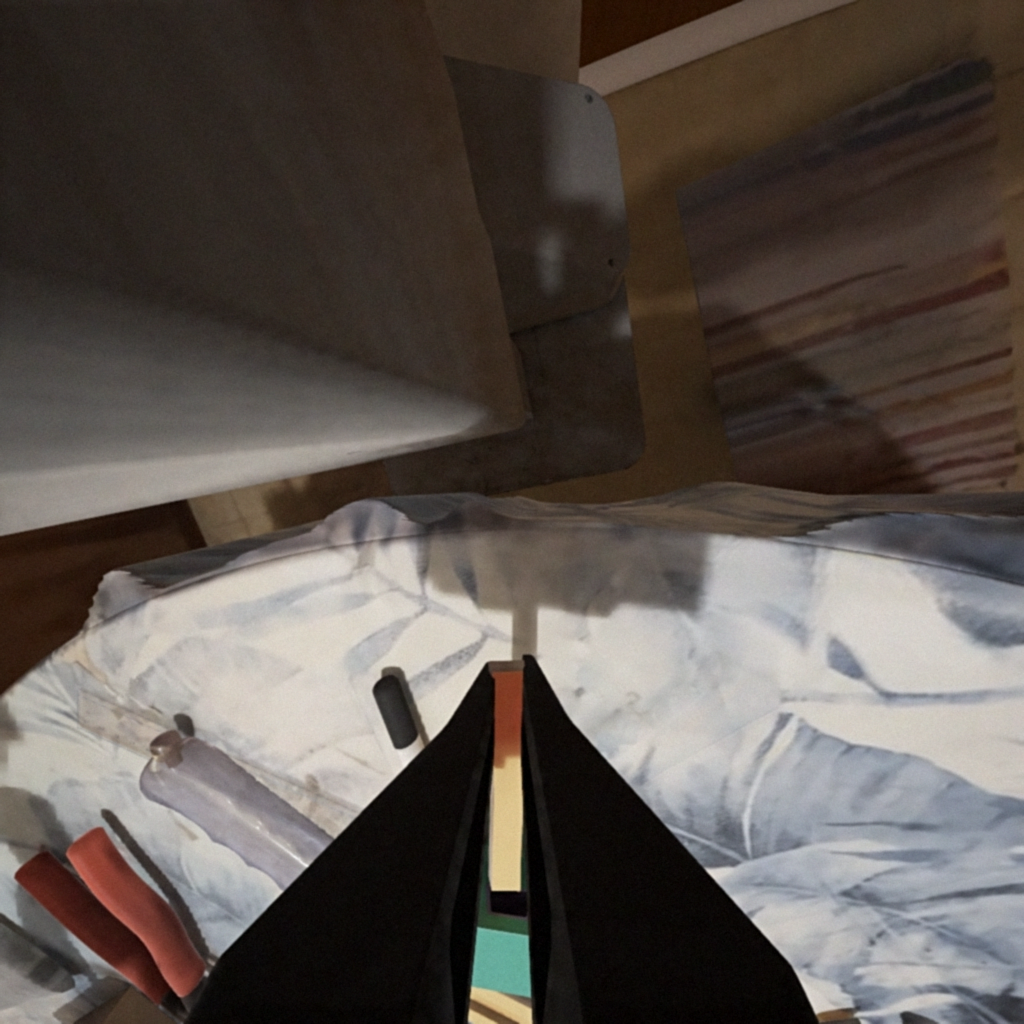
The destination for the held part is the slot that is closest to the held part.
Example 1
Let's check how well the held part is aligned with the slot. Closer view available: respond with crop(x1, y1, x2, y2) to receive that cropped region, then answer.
crop(420, 780, 590, 950)
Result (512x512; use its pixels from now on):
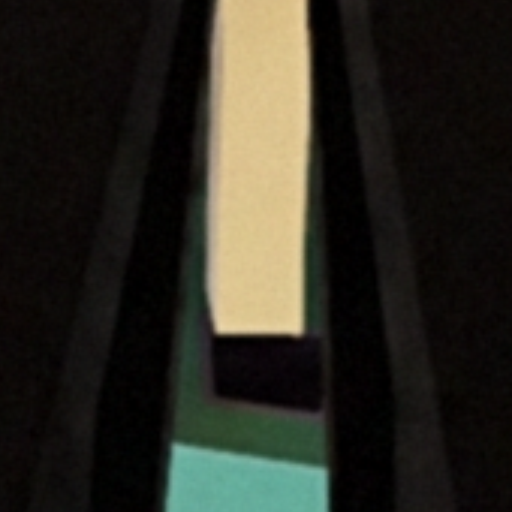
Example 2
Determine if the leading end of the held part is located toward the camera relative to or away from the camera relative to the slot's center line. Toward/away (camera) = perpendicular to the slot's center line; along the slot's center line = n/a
away
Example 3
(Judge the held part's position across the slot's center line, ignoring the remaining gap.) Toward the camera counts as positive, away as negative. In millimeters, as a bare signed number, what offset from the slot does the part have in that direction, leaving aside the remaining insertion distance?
-2.3
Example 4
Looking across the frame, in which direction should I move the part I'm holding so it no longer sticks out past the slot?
To the right.
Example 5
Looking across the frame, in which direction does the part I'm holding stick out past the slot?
To the left.
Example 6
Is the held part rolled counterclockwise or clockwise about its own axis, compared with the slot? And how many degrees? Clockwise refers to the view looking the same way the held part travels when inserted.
counterclockwise, 6.4°
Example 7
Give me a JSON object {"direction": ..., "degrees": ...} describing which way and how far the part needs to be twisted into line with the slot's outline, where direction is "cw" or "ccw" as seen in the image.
{"direction": "cw", "degrees": 6.4}
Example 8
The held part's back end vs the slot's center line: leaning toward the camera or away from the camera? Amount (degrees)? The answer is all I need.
toward, 5.1°
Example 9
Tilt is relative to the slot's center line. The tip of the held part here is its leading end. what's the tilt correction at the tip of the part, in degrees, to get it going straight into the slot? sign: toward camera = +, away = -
+5.1°
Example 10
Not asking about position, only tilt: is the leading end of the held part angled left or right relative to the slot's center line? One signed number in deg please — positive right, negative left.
-0.4
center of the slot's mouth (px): (263, 365)
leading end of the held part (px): (254, 312)
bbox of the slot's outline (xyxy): [209, 320, 325, 412]
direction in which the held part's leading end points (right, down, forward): [-0.01, 0.94, 0.33]
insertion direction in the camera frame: [0.00, 0.97, 0.24]
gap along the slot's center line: 4.5 mm
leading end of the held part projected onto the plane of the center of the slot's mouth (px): (254, 340)
